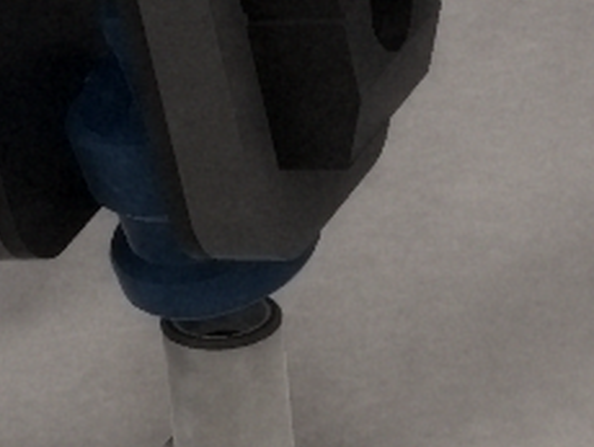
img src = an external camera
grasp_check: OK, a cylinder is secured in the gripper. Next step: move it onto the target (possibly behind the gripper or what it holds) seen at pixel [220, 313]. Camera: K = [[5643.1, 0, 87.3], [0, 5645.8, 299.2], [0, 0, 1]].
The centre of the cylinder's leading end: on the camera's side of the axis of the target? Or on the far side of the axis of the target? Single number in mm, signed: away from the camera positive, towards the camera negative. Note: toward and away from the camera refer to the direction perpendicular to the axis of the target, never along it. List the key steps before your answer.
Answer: Leading end at (223, 257), target at (220, 313)
Gap along the axis ≈ 3.1 mm
Pushed straight on, it lands at (226, 296)
Its miss has a component of 16.6 px away from the camera
Scale that way ≈ 6.91 px/mm
Offset = 16.6 / 6.91 = 2.4 mm
So: 2.4

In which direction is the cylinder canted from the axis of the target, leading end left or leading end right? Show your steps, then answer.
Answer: Leading end at (223, 257)
10 mm back along its center line: (178, 145)
If it were straight, that would be at (211, 127)
The difference has a component of 34.5 px left
At about 14.79 px/mm, that's 34.5 / 14.79 = 2.3 mm
Its tail end leans asin(2.3 / 10) = 13° that way, so its leading end points right
So: right

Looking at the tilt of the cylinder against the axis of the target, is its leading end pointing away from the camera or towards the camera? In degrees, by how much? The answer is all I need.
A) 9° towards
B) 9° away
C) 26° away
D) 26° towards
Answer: B
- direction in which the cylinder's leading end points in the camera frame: [0.32, 0.75, 0.58]
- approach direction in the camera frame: [0.09, 0.88, 0.47]
